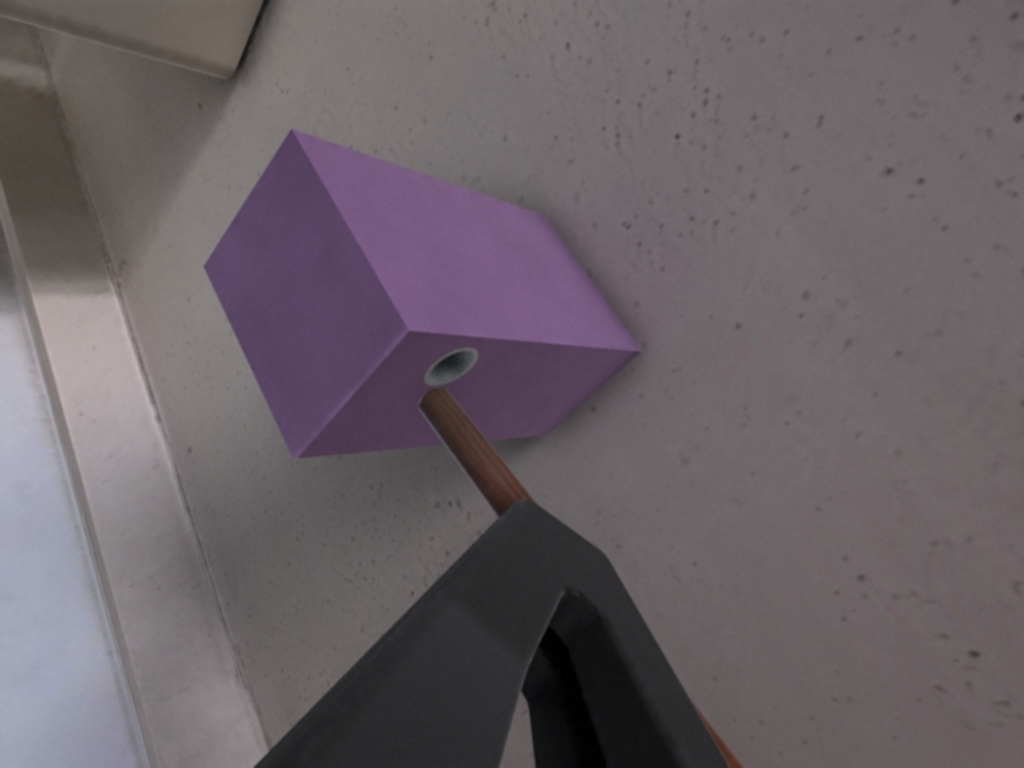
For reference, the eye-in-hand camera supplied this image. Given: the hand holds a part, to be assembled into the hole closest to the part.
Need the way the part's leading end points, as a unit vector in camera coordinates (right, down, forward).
[-0.60, -0.74, 0.32]
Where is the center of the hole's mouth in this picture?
[451, 367]
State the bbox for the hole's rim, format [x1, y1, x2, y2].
[428, 350, 474, 383]
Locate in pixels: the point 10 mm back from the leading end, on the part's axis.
[471, 450]
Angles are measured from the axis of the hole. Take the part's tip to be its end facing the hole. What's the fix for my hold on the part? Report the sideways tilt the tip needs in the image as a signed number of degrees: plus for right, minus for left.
7°
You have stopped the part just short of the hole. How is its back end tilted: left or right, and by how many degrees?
Right, 7°
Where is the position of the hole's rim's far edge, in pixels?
[456, 376]
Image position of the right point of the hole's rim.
[474, 354]
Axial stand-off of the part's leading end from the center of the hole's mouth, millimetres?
11 mm
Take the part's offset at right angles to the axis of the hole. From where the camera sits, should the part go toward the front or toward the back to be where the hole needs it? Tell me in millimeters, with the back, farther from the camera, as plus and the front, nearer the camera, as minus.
+18 mm
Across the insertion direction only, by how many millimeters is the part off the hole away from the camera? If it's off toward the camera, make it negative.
-18 mm
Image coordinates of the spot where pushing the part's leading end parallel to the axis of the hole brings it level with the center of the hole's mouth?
[396, 337]
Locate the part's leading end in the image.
[430, 395]
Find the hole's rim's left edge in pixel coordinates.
[429, 380]
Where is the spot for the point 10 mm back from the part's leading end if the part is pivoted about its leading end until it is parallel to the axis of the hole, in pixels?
[463, 454]
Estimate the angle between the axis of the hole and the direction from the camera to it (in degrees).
65°
